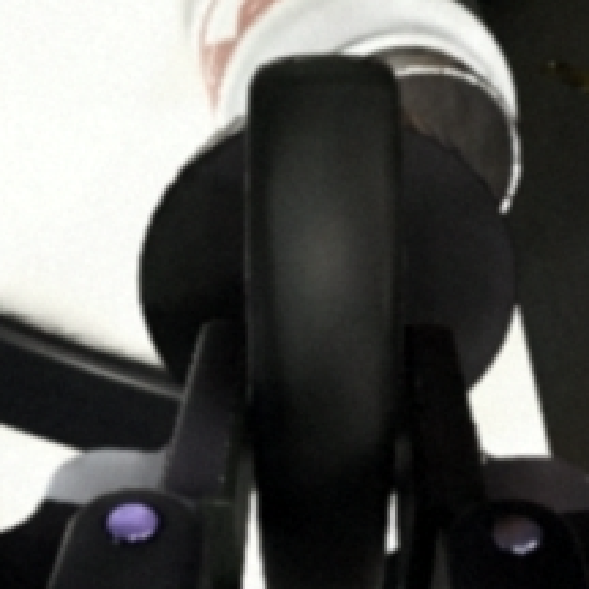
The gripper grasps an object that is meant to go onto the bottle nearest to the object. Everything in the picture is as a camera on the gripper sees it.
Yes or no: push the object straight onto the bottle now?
No. Tilt the object's back end 13.8° right and 4.9° down in the image, pivoting on its leading end. Shift the object 29.6 mm right and 2.9 mm up in the image. Then push it straight on.
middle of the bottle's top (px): (420, 178)
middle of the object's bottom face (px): (328, 251)
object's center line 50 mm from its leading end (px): (325, 390)
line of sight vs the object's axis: 23.6°
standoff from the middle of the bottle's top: 26.9 mm
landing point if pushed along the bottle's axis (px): (302, 199)
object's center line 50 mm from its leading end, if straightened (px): (407, 407)
